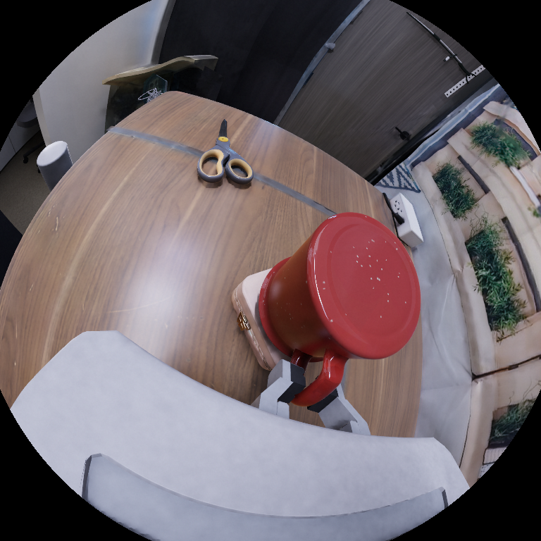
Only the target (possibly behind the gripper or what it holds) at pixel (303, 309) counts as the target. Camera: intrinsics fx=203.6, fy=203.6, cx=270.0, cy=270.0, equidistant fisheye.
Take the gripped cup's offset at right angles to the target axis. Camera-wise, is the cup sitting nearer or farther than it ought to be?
nearer
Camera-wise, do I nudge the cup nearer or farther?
farther
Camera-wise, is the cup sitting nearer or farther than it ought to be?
nearer
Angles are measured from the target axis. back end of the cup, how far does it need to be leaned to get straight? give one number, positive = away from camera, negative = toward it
+10°
